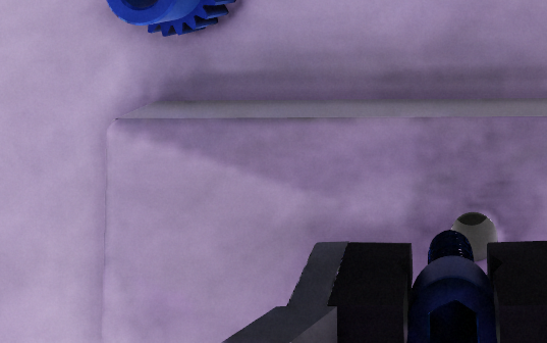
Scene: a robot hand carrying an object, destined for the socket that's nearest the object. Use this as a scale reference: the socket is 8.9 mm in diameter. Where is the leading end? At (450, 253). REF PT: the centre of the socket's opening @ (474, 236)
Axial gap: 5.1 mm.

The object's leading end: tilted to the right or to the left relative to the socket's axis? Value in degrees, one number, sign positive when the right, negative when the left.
-1

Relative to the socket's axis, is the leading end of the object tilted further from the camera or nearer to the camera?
further

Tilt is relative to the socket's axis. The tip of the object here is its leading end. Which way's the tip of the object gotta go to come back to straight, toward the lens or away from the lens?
Toward

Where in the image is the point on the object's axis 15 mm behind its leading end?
(451, 290)

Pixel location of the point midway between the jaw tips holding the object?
(450, 283)

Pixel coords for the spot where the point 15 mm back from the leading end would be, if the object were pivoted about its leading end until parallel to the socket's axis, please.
(450, 308)
